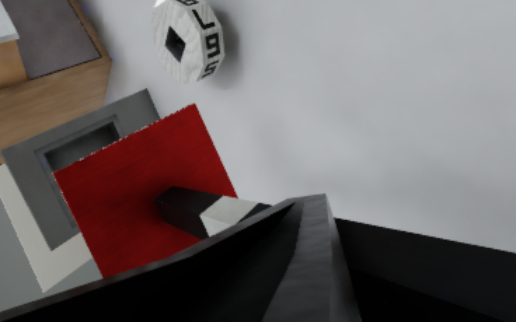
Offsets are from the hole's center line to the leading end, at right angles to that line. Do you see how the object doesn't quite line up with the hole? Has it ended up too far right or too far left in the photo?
It's ended up too far left.
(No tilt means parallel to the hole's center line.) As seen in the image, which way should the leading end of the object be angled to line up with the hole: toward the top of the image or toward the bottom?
top
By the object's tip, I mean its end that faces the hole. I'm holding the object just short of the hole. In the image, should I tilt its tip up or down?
Up
